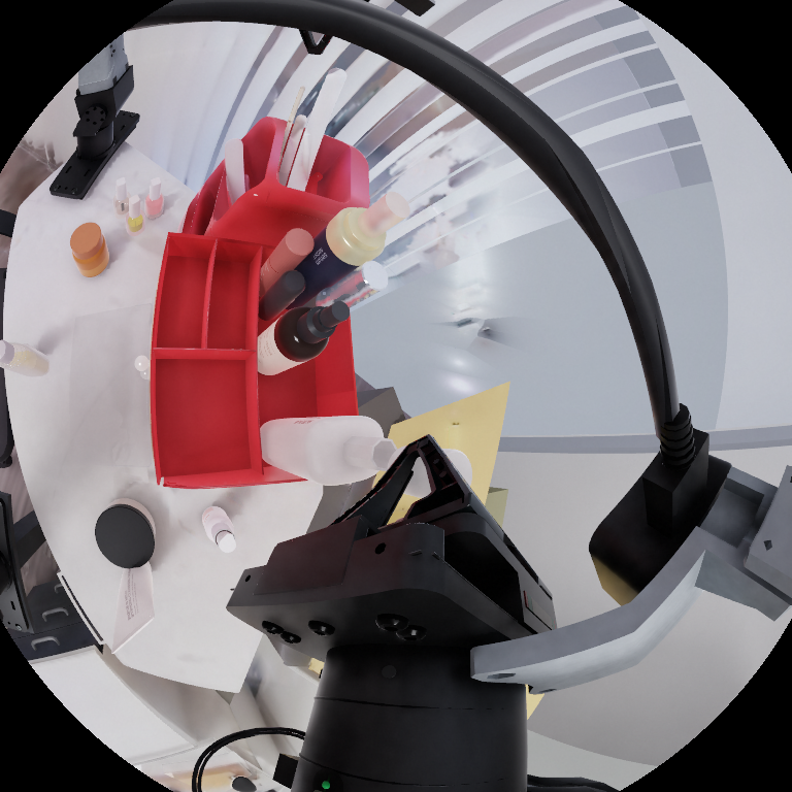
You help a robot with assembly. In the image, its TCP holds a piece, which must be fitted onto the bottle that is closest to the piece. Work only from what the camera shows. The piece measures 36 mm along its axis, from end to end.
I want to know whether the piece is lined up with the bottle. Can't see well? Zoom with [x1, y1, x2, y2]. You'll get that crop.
[330, 410, 440, 520]
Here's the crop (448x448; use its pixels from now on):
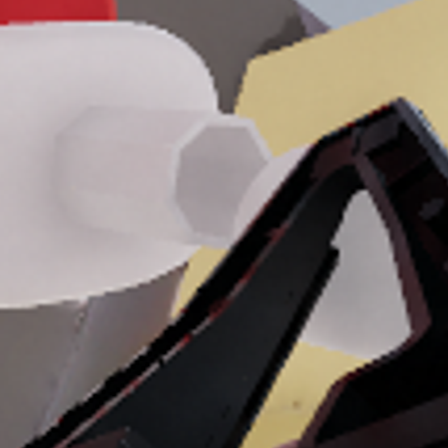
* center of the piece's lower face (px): [315, 243]
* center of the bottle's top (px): [222, 180]
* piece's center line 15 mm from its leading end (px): [386, 255]
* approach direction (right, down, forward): [-0.64, 0.07, 0.76]
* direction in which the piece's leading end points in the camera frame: [-0.55, 0.09, 0.83]
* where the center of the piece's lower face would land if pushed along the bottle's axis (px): [214, 226]
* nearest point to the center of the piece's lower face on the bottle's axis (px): [324, 192]
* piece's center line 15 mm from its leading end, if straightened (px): [397, 255]
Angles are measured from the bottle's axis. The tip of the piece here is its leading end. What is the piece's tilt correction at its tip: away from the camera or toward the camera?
The tip needs 7° toward the camera.
